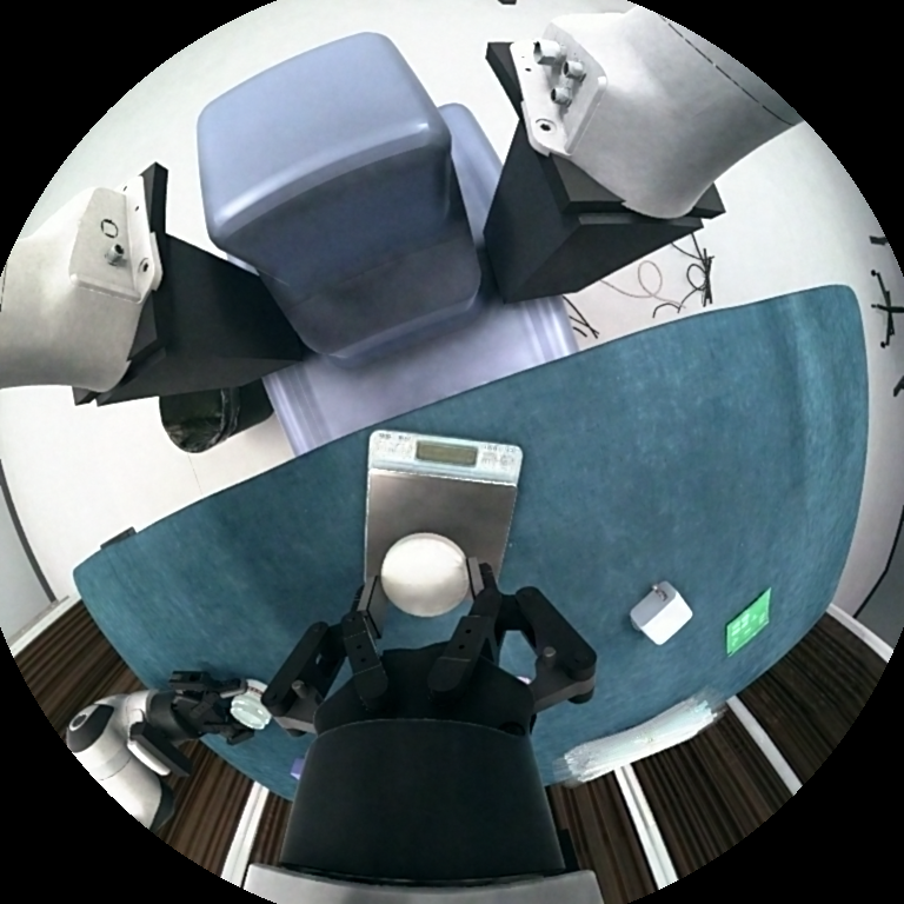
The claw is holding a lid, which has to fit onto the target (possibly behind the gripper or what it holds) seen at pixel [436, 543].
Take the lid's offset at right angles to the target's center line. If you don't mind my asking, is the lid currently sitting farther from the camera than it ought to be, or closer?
farther

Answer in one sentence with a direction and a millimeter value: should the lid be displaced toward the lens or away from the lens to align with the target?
It should be displaced 6.7 mm toward the lens.

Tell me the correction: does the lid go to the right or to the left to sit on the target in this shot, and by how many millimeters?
To the right, 6.0 millimeters

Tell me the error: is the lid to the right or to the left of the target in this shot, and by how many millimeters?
To the left, 6.0 millimeters

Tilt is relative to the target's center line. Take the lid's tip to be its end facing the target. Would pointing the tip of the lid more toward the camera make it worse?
No

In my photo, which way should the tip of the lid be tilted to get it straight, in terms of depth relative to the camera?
Toward the camera
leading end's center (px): (425, 573)
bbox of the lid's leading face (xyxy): [383, 532, 469, 609]
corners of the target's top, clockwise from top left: (368, 467), (518, 484), (493, 602), (364, 589)
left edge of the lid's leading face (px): (383, 569)
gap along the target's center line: 29.0 mm
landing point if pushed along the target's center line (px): (427, 550)
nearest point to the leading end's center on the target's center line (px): (435, 564)
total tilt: 9 deg
